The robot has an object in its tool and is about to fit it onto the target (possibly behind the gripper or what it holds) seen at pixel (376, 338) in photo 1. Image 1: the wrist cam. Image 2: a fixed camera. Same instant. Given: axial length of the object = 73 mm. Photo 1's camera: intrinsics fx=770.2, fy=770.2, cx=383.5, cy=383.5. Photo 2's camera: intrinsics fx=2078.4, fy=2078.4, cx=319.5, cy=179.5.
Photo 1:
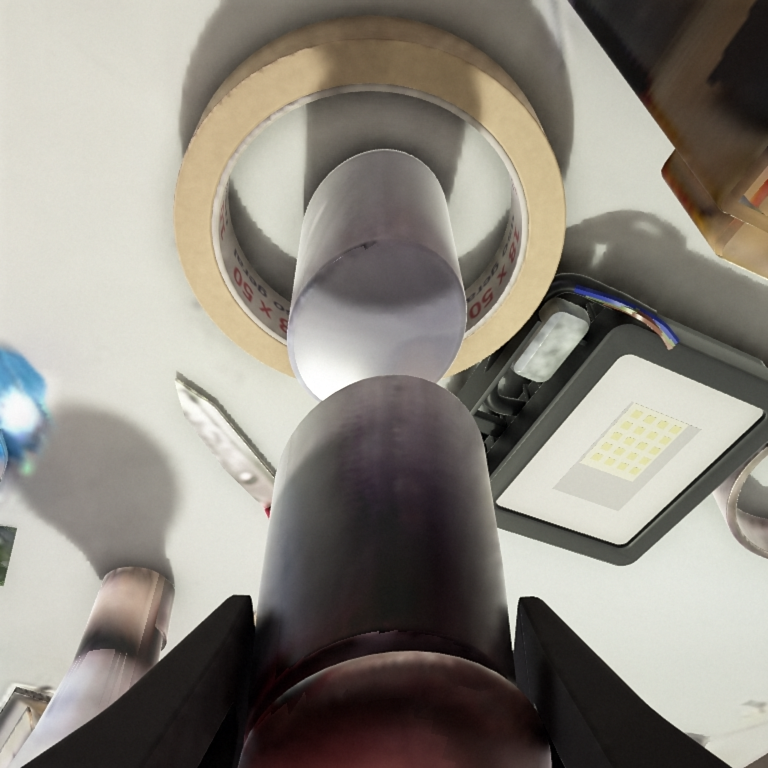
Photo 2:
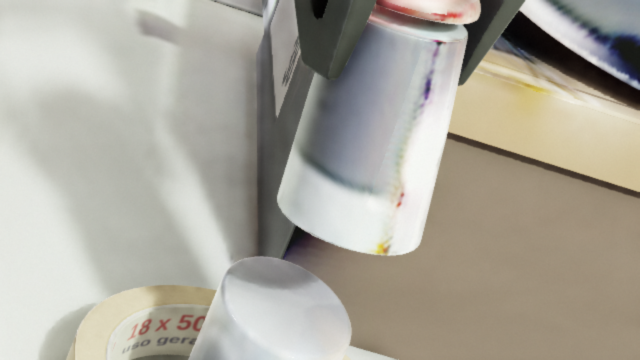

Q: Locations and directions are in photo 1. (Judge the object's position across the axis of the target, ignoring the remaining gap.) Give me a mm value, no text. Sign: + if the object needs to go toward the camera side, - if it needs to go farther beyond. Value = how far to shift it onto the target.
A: 8.5
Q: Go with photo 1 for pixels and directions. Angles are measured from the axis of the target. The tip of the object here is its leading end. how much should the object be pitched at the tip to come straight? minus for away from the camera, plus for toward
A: +13°
